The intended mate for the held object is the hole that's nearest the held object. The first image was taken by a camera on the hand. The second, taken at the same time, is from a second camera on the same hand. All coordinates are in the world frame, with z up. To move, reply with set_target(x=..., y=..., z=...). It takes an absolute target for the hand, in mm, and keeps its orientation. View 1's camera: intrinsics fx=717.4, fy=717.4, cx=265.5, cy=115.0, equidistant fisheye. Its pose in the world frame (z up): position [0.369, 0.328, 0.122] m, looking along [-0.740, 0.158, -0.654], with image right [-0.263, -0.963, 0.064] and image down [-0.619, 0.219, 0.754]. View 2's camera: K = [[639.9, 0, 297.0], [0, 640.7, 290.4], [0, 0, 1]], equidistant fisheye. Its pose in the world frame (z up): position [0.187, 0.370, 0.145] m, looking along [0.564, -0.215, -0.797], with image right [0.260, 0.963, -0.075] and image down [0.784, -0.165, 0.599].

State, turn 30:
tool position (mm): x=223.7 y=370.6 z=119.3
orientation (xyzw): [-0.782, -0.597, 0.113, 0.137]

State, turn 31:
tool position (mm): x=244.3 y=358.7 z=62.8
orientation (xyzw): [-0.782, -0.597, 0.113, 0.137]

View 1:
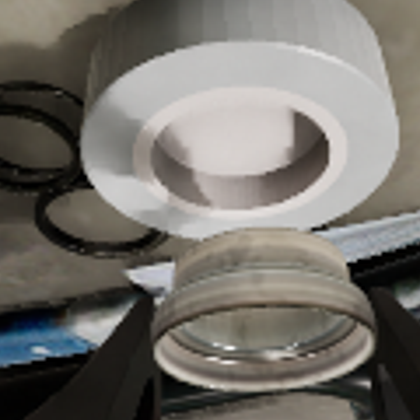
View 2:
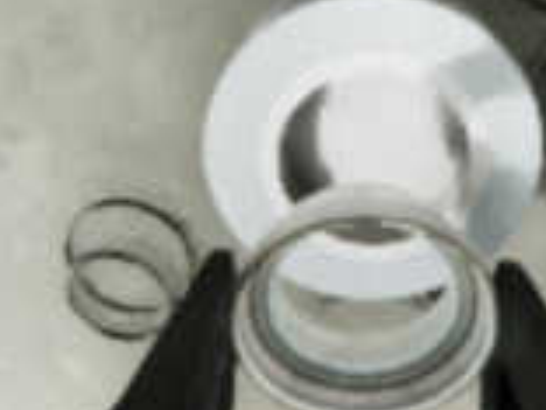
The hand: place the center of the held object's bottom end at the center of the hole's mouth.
set_target(x=240.1, y=362.5, z=31.3)
